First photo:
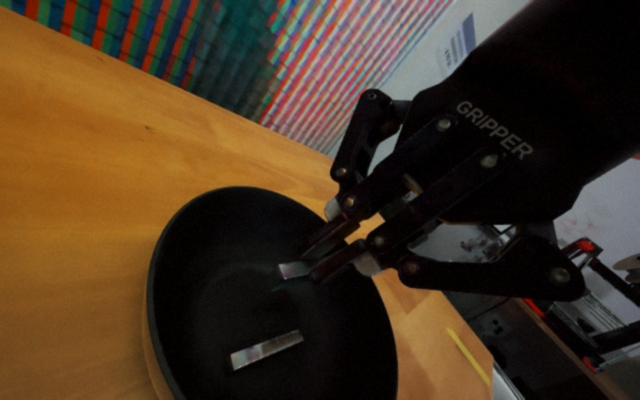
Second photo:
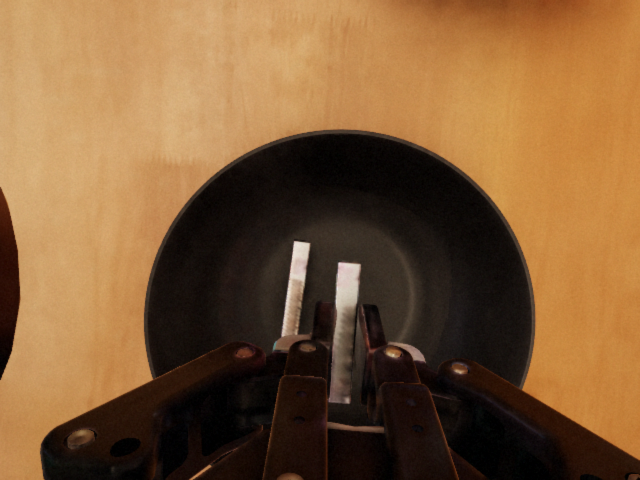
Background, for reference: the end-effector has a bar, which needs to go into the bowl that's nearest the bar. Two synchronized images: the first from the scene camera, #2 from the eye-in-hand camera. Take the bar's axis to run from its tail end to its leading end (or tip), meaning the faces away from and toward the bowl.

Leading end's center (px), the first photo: (304, 275)
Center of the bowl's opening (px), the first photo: (304, 277)
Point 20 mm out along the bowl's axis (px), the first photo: (323, 260)
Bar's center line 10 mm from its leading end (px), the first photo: (313, 267)
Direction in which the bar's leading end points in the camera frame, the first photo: [-0.60, 0.66, 0.46]
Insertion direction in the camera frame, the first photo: [-0.63, 0.67, 0.39]
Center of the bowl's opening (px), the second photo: (341, 328)
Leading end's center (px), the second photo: (343, 326)
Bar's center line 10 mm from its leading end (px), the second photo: (344, 331)
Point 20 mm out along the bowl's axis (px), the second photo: (344, 342)
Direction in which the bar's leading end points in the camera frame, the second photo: [0.01, -0.02, 1.00]
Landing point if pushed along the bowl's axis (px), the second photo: (342, 325)
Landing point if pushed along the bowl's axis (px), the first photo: (302, 277)
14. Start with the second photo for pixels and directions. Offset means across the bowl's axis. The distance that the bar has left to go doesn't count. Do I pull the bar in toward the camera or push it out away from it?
Push it out away from the camera, 1.2 mm.
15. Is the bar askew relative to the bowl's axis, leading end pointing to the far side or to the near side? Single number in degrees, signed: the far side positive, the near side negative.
4
